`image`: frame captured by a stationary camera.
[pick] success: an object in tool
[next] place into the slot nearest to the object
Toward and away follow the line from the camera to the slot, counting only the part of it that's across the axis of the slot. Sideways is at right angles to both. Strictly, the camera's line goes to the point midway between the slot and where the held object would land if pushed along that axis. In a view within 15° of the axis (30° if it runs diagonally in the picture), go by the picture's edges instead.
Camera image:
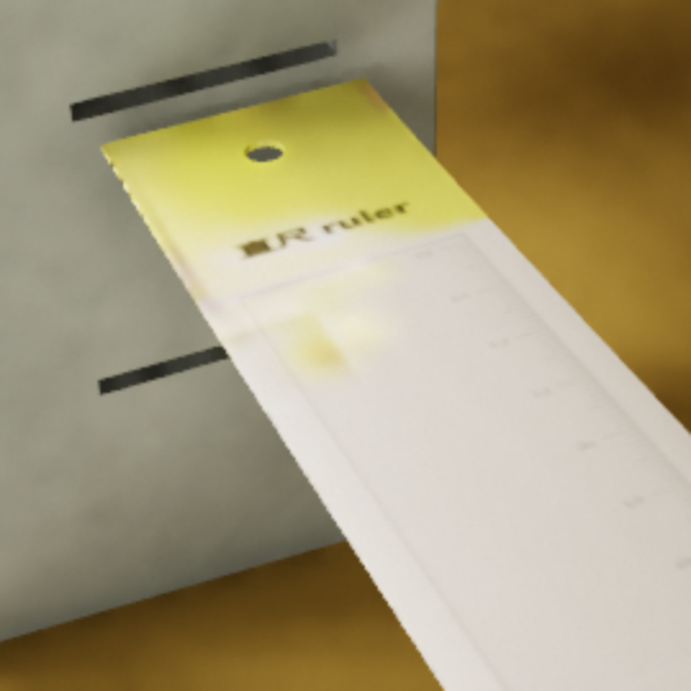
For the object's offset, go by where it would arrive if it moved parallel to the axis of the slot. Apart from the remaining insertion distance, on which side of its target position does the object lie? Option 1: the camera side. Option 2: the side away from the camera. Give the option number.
2
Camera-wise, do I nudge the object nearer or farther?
nearer
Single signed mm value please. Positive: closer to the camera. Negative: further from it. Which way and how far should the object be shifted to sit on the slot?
3
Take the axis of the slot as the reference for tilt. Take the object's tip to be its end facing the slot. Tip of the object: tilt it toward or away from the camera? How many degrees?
Toward, 4.4°
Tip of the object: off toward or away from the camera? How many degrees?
Away, 4.4°
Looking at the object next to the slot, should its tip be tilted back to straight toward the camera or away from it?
Its tip should be tilted back toward the camera.
